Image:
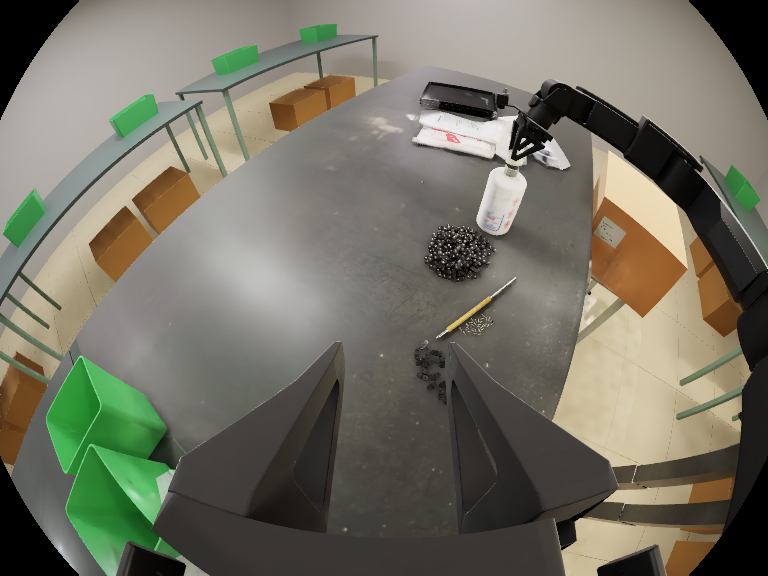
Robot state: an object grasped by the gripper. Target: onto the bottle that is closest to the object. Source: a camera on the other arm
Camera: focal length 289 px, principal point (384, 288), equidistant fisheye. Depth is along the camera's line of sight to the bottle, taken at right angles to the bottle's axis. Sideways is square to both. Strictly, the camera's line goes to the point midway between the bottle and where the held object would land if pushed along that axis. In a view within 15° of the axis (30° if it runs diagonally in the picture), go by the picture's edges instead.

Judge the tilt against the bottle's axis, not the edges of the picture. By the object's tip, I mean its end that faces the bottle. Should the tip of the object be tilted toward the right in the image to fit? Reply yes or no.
no
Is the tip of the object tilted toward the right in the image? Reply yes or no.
yes
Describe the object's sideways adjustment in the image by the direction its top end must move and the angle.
Right, 8°
